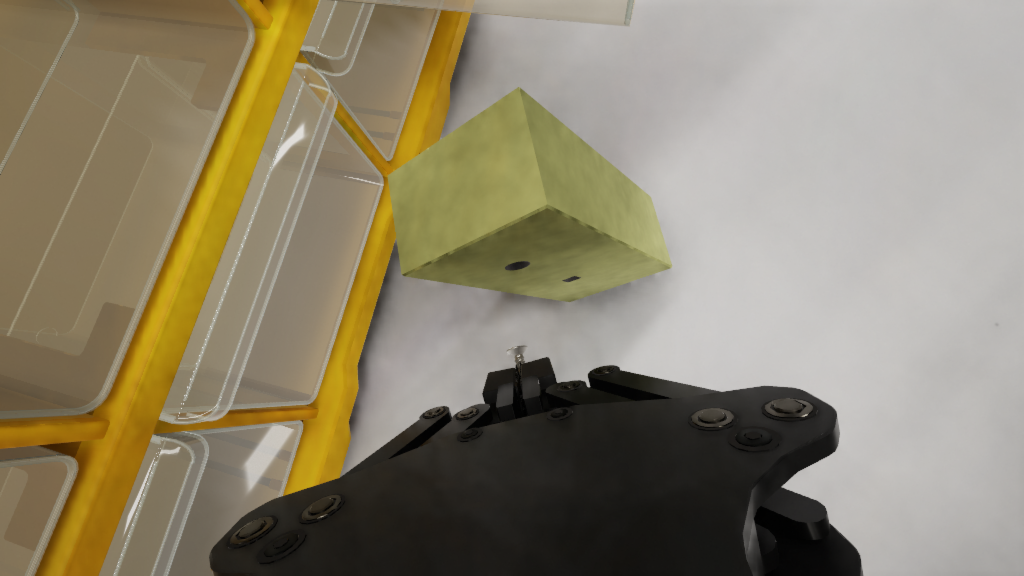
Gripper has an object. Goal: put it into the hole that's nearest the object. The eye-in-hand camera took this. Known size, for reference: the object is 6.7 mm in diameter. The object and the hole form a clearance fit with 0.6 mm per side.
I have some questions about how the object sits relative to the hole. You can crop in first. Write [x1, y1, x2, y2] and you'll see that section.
[420, 250, 580, 410]
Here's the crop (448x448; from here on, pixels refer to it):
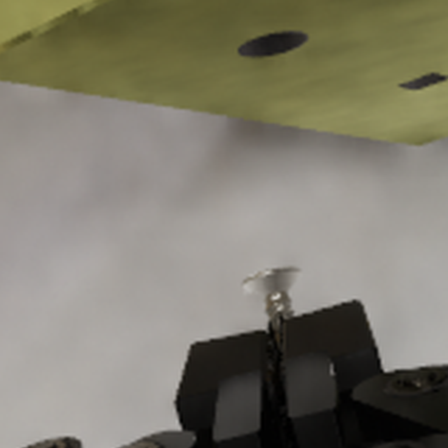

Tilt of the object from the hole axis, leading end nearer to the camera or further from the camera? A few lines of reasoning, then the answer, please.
If it were straight, the object would be seen about 83° from end-on
It's seen about 77° from end-on
Its tail end leans 83 - 77 = 6° nearer to the camera, so its leading end points further from the camera
Final answer: Further

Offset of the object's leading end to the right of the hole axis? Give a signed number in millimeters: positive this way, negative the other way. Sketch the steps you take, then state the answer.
Leading end at [271, 275], hole at [273, 44]
Gap along the axis ≈ 27.0 mm
Pushed straight in, it lands at [225, 47]
Its miss has a component of 47.6 px to the left
Scale that way ≈ 8.53 px/mm
Offset = 47.6 / 8.53 = 5.6 mm
Final answer: -5.6

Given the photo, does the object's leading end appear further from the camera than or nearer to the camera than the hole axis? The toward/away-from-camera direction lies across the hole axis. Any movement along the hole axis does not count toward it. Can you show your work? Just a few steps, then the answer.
Leading end at [271, 275], hole at [273, 44]
Gap along the axis ≈ 27.0 mm
Pushed straight in, it lands at [225, 47]
Its miss has a component of 7.2 px nearer to the camera
Scale that way ≈ 2.57 px/mm
Offset = 7.2 / 2.57 = 2.8 mm
Final answer: Nearer

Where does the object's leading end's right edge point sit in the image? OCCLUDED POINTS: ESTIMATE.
[301, 268]

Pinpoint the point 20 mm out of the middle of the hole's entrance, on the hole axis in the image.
[308, 208]

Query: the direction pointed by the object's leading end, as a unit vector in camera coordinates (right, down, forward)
[-0.21, -0.91, 0.35]
